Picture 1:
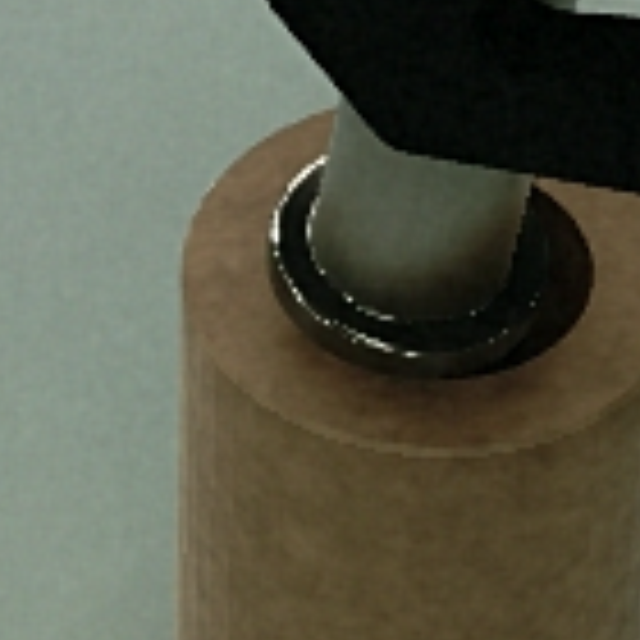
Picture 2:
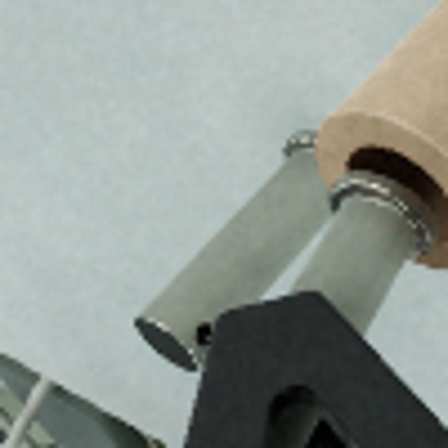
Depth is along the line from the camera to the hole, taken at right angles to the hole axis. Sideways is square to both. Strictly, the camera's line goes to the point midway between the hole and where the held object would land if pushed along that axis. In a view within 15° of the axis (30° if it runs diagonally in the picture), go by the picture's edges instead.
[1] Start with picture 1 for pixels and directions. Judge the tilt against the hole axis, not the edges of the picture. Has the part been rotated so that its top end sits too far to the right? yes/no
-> yes
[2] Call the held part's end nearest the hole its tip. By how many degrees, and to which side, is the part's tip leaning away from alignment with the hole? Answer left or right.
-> 6.6 degrees, left
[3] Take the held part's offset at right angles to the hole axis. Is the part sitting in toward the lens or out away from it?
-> in
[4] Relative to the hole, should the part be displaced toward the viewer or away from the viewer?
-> Away from the viewer
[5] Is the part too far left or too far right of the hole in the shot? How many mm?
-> Left, 2.1 mm
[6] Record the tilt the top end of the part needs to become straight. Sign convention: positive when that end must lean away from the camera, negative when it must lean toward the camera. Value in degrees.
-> 5.2°
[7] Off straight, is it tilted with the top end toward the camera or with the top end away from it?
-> Top toward
